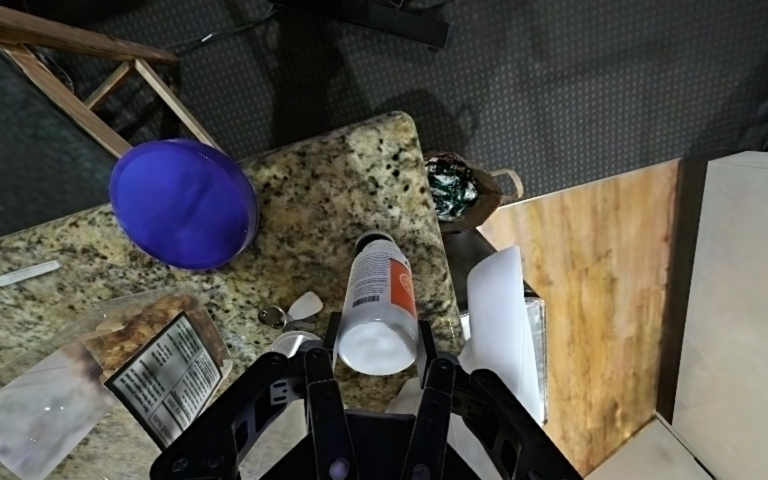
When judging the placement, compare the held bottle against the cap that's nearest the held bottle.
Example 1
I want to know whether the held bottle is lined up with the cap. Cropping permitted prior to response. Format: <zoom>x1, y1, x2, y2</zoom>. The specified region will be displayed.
<zoom>290, 200, 470, 380</zoom>
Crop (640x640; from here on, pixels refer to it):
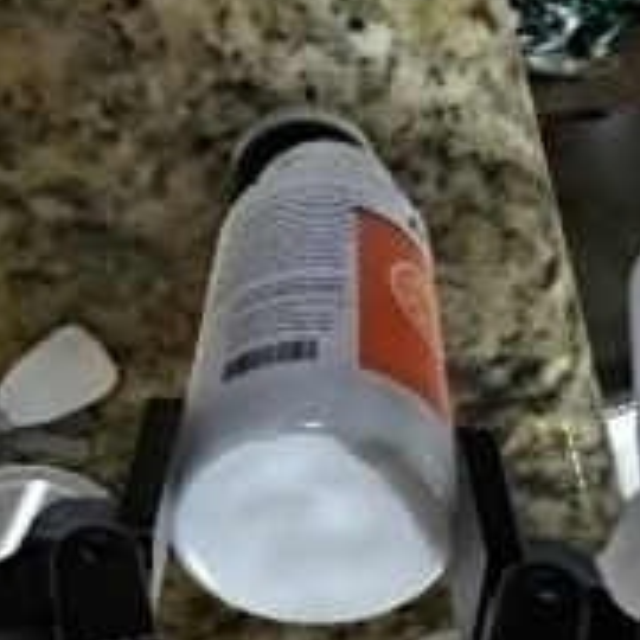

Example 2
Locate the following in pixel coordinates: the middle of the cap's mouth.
(304, 192)

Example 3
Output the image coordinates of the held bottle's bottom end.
(326, 202)

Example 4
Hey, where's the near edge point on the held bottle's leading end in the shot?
(327, 140)

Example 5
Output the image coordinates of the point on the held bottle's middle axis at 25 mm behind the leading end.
(323, 260)

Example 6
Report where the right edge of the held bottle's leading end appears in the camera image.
(397, 205)

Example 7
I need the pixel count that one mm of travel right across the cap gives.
3.8

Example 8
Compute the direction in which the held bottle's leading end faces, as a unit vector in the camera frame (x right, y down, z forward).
[0.01, -0.49, 0.87]

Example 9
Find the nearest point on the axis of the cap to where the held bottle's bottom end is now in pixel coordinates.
(303, 200)

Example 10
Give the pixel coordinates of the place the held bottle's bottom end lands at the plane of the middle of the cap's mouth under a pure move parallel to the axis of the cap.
(326, 194)

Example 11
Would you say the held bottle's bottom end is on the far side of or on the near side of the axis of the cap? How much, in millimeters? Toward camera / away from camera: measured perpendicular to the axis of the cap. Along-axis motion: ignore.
0.5 mm to the far side

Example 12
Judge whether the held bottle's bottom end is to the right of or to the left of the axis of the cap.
right

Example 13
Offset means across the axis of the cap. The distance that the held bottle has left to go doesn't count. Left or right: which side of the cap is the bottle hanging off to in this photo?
right

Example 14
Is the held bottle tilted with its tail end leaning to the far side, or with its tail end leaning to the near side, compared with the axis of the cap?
far side
